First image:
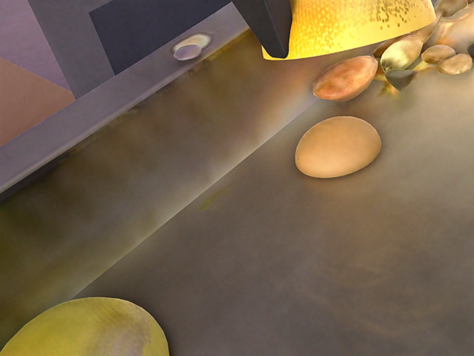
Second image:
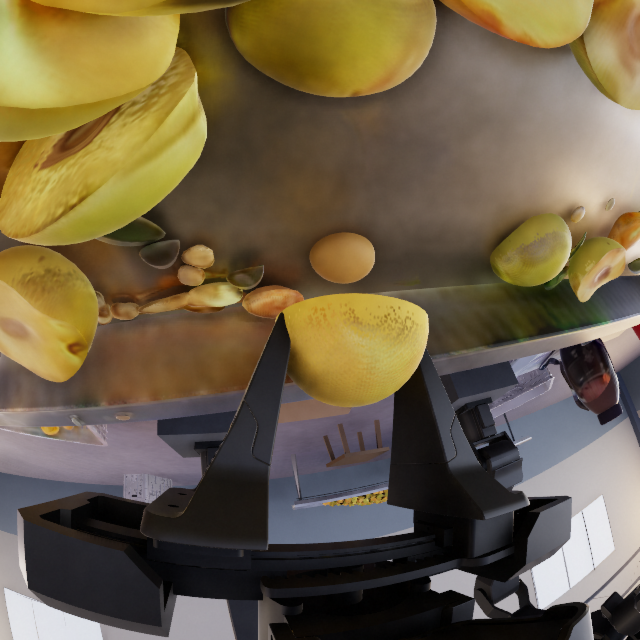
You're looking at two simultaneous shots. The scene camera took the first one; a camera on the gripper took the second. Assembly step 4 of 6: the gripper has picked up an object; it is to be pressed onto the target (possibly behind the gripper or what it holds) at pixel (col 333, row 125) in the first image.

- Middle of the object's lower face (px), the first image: (343, 38)
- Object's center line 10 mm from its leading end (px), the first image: (337, 8)
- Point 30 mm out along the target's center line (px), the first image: (320, 52)
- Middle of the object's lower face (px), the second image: (352, 327)
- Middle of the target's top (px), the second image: (348, 273)
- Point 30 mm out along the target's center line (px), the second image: (366, 327)
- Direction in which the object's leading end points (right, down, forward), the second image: [0.06, -0.93, 0.36]
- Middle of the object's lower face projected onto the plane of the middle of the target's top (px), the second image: (334, 267)
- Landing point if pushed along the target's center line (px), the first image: (355, 118)
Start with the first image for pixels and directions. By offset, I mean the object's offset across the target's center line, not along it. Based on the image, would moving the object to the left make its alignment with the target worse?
No
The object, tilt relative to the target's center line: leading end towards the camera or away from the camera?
Towards
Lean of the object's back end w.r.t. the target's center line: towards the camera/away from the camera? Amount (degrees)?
Away, 19°
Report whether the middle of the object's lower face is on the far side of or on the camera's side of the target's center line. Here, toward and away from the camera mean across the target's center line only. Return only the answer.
Far side
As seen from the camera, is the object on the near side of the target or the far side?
far
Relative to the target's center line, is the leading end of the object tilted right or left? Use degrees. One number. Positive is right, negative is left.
+2
